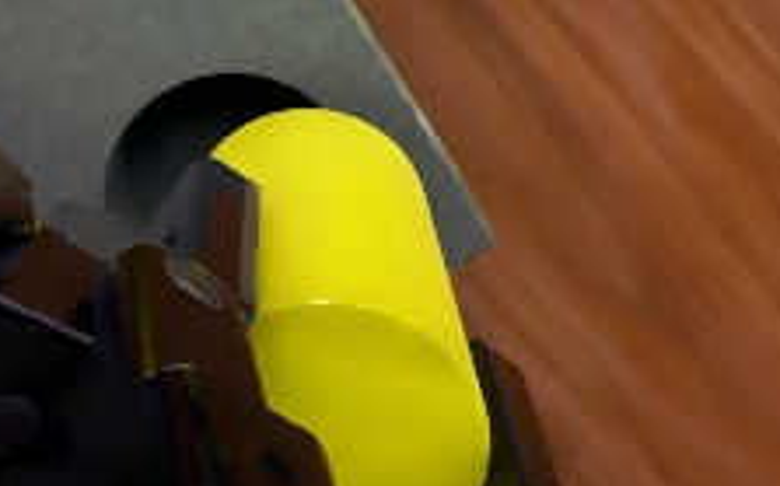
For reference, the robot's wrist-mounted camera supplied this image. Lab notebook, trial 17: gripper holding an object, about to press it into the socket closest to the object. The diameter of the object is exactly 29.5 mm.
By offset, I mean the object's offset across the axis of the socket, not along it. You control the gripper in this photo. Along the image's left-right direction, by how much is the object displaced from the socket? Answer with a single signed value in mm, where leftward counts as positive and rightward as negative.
-9.1 mm
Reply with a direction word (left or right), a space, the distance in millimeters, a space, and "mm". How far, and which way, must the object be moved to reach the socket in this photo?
left 9.1 mm
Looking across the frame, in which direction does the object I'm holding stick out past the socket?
To the right.
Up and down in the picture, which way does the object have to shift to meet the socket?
Up
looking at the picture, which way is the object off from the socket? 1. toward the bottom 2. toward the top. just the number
1
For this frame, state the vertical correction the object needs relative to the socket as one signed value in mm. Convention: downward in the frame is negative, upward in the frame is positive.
+2.3 mm
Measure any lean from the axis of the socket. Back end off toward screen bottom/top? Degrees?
Toward screen bottom, 5°
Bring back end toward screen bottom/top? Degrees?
Toward screen top, 5°
